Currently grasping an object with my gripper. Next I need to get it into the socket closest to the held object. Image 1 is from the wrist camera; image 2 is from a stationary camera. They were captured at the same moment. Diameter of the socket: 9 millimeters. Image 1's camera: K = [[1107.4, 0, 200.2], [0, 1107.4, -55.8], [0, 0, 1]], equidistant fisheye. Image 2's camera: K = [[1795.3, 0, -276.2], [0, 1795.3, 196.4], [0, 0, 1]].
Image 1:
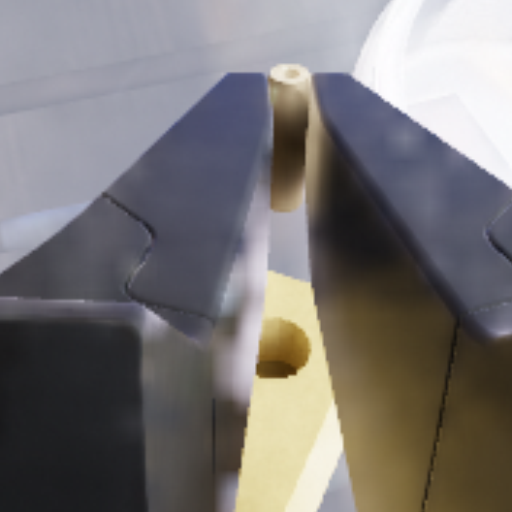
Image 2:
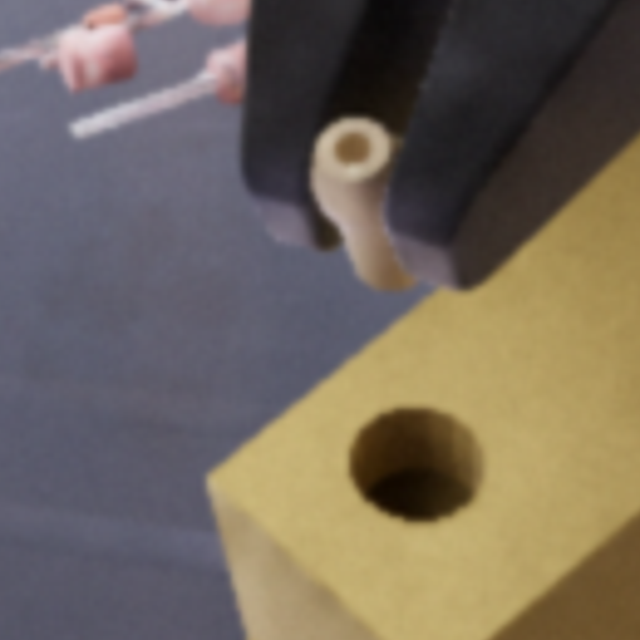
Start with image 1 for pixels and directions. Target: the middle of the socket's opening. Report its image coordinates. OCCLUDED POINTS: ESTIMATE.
(273, 347)

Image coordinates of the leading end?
(283, 202)

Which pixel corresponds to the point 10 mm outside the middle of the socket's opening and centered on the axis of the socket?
(276, 298)

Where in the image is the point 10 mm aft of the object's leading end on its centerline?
(287, 121)

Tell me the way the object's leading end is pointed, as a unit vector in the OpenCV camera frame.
[0.00, 0.92, 0.39]

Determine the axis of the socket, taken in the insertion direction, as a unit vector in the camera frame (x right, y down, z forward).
[0.01, 0.82, 0.57]

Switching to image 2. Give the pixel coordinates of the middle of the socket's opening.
(416, 462)

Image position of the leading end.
(393, 264)

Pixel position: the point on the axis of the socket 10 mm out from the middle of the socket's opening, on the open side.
(410, 391)

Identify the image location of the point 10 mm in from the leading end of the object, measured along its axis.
(368, 192)

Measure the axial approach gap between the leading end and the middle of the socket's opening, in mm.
25.9

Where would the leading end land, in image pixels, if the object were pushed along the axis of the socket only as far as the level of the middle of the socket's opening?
(409, 468)

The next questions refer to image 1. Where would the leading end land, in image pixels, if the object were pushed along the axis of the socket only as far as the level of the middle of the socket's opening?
(275, 343)

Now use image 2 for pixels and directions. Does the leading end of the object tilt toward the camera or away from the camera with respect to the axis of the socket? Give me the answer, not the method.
away

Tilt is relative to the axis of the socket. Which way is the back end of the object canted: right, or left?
It's canted left.

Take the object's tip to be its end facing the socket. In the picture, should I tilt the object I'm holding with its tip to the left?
Yes
